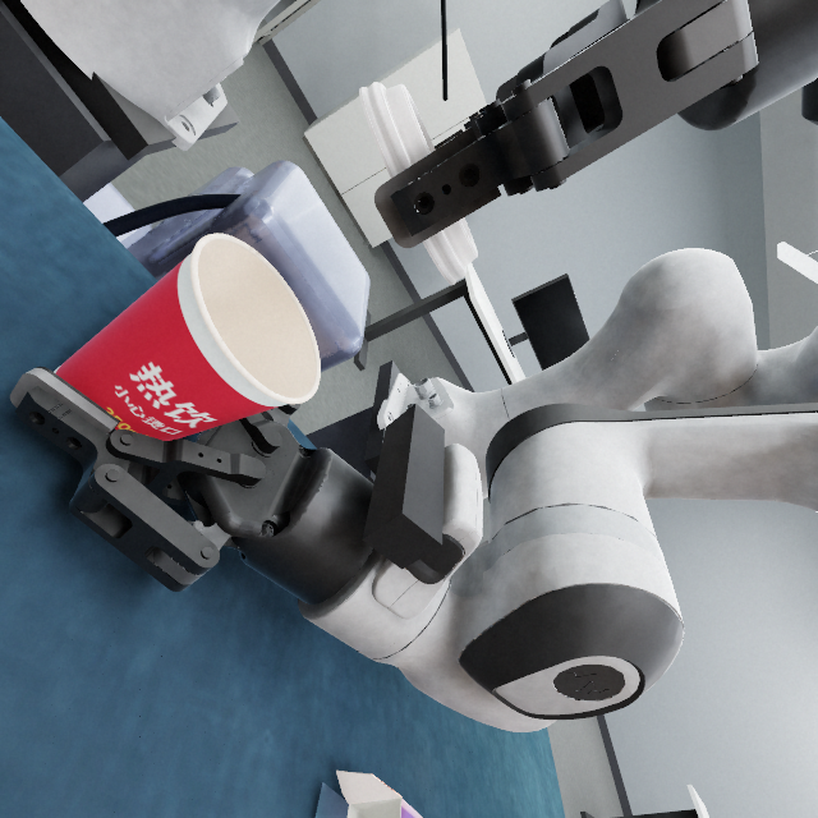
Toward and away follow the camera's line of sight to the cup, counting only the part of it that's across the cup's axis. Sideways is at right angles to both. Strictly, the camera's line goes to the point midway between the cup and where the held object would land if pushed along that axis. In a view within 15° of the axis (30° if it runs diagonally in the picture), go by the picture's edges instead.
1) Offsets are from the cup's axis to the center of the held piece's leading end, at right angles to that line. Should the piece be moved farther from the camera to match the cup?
No
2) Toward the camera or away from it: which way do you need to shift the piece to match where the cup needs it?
Toward
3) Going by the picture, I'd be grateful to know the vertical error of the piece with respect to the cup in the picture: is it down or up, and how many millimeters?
Up, 15.5 mm
